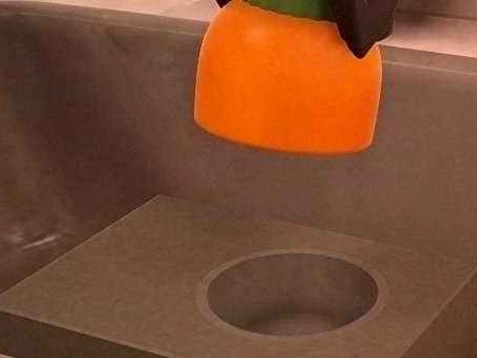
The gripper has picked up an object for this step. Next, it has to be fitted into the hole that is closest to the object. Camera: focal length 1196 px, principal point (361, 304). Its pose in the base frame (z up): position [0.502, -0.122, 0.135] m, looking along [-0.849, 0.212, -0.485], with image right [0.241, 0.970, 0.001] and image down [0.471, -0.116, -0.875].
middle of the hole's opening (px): (292, 291)
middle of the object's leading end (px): (282, 129)
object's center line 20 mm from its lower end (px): (295, 31)
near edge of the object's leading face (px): (285, 153)
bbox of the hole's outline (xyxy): [206, 253, 378, 335]
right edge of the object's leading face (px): (371, 141)
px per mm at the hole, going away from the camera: 2.2
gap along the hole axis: 37.7 mm
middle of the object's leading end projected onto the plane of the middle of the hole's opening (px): (287, 291)
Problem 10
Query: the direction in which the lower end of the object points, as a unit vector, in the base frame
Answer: [0.08, -0.18, -0.98]
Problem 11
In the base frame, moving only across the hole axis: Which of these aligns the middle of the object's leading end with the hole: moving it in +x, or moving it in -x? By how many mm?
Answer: +x, 0.5 mm
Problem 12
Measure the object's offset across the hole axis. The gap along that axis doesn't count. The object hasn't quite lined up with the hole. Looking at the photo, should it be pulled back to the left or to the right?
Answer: It should be pulled back to the right.
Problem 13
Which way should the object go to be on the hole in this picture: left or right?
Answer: right
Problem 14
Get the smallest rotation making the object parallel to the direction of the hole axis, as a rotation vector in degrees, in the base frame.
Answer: [10, 5, 0]
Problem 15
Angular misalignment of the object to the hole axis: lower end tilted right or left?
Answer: left
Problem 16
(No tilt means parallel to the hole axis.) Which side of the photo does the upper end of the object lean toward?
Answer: The right.
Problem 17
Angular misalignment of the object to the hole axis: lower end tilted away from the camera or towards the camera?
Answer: towards
